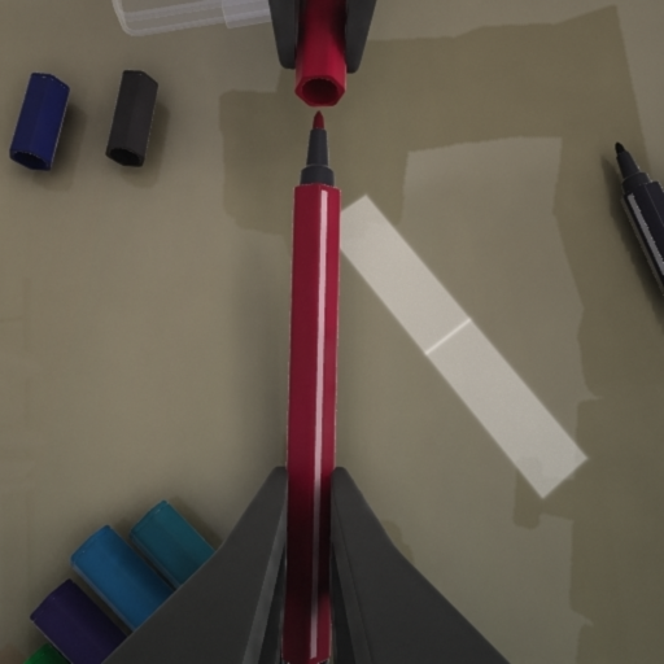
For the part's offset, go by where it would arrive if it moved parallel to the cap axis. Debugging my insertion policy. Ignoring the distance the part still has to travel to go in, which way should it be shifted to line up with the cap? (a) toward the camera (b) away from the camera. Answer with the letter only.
b
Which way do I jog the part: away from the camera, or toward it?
away
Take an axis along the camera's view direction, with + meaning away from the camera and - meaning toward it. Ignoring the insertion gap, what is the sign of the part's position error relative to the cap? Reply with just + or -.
-
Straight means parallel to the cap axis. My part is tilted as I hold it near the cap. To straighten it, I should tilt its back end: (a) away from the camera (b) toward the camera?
b
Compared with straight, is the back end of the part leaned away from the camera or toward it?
Away from the camera
